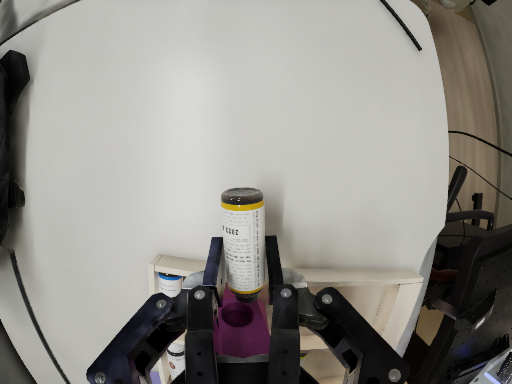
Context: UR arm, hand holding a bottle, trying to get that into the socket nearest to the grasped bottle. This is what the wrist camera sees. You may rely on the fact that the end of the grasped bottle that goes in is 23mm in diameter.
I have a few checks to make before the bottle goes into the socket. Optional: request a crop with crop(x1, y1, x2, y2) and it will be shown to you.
crop(110, 124, 370, 384)
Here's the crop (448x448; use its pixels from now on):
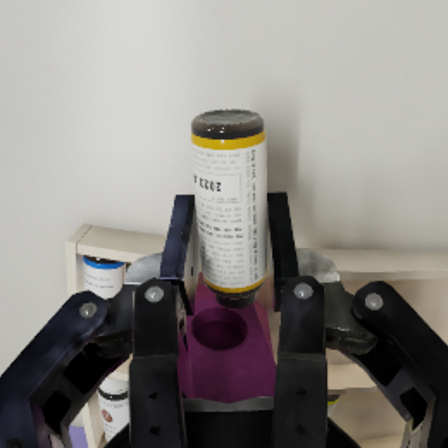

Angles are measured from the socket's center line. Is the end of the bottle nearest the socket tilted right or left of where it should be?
right

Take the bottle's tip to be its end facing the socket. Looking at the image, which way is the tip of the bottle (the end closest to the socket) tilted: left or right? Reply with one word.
right

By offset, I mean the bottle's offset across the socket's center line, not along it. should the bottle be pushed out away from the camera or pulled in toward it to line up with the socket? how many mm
pushed out away from the camera, 5 mm

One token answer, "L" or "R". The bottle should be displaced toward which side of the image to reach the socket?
L

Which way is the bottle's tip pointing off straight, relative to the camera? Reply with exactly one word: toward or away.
toward

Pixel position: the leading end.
[236, 295]

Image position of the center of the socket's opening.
[219, 327]

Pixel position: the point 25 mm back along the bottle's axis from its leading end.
[233, 240]

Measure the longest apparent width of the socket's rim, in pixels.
57

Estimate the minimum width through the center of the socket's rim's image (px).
43

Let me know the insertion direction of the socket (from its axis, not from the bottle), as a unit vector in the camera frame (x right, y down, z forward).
[-0.12, 0.92, 0.36]

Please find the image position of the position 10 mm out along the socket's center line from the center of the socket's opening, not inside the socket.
[220, 313]

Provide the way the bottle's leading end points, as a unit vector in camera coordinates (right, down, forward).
[0.02, 0.97, 0.25]

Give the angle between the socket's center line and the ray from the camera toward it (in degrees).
38

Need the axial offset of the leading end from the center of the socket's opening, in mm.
28

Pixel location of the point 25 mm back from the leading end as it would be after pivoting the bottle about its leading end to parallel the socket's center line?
[243, 246]

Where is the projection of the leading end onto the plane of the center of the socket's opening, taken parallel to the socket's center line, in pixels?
[229, 338]

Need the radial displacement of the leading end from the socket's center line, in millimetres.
7

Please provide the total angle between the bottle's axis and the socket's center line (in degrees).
11
